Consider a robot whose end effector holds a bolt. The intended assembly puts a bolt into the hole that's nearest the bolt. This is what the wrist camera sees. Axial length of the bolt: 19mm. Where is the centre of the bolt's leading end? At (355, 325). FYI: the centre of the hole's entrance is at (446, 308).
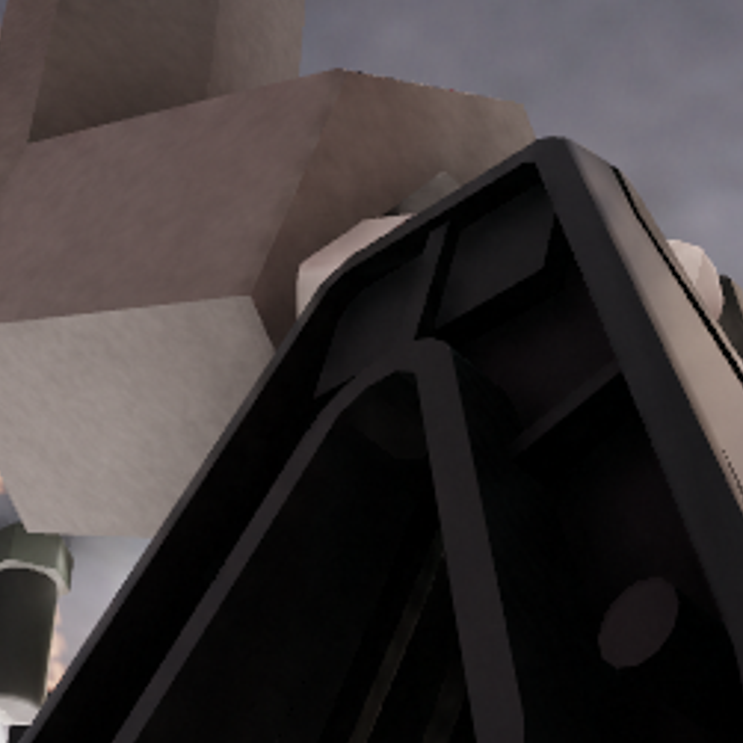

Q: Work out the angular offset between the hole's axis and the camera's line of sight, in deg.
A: 48 degrees

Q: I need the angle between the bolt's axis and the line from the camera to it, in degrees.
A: 44 degrees

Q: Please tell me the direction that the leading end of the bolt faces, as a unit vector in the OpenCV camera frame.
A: [-0.70, 0.10, 0.71]

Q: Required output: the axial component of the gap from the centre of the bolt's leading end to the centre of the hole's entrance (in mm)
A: 0.3 mm

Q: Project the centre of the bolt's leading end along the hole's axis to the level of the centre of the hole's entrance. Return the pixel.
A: (352, 325)

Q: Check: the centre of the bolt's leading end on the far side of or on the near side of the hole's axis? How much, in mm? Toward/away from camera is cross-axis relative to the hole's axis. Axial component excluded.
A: near side, 6.6 mm

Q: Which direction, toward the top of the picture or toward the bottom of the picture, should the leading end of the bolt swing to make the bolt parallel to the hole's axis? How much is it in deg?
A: down, 1 degree
